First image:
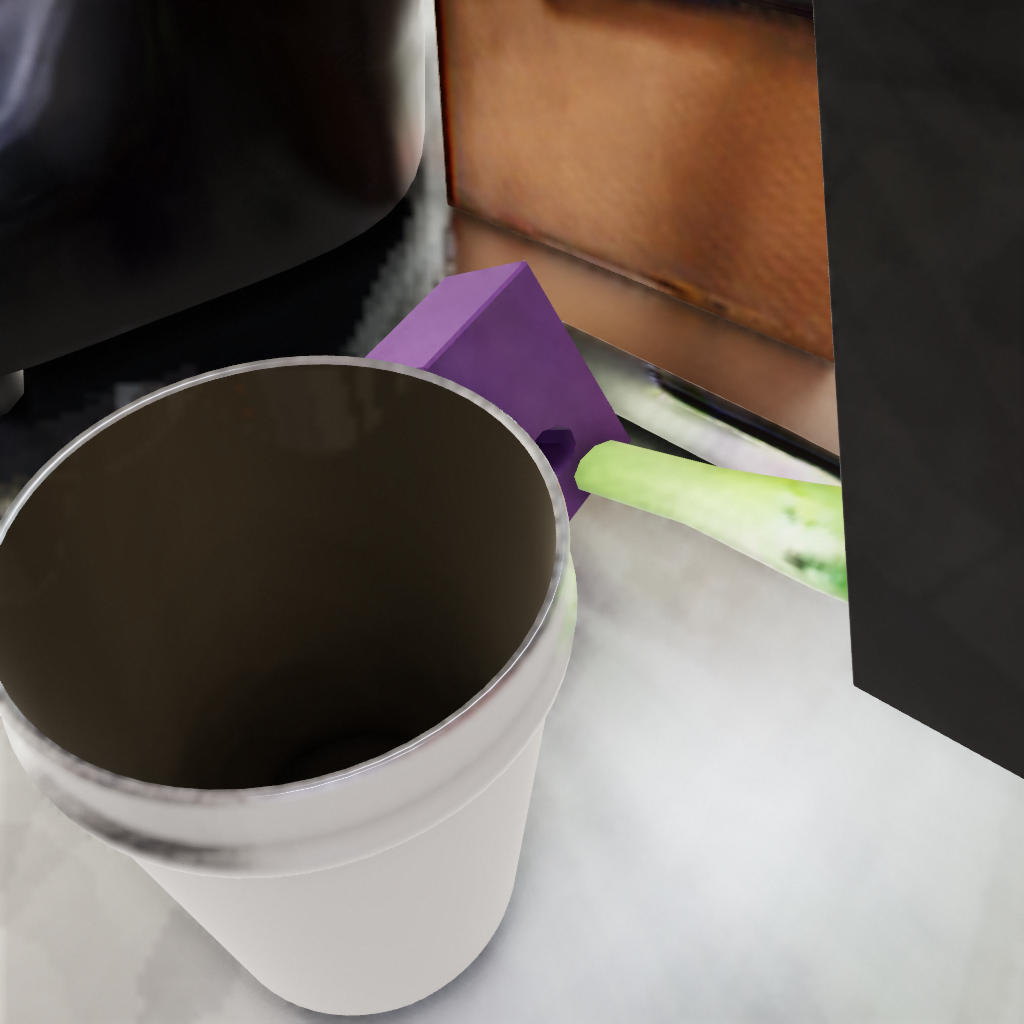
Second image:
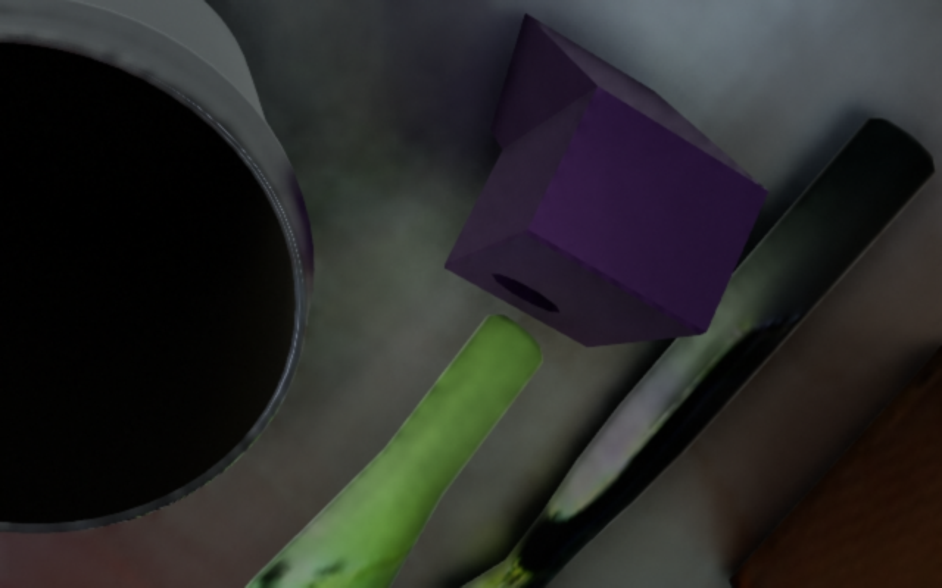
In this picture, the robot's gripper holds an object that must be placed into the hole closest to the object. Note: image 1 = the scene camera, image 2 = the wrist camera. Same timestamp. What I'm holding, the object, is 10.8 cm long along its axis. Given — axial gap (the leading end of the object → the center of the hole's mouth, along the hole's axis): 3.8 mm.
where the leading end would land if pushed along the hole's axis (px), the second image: [533, 307]

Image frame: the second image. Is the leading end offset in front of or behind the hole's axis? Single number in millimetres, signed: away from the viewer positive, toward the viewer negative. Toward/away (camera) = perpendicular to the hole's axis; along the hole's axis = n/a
6.5
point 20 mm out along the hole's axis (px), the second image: [468, 411]
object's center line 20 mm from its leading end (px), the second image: [445, 430]
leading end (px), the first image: [594, 464]
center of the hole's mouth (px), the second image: [526, 293]
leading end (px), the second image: [523, 328]
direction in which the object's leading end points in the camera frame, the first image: [-0.55, -0.22, 0.80]

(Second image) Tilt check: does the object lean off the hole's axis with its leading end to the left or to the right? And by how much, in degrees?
11.5 deg right

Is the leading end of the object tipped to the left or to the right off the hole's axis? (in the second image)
right
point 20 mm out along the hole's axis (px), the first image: [640, 455]
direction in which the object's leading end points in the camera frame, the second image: [0.60, -0.77, 0.21]
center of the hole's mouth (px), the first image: [551, 453]
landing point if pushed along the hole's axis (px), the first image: [578, 463]

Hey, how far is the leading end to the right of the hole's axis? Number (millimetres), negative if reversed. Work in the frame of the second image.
2.0

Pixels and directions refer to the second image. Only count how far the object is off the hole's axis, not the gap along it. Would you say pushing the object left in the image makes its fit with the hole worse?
No
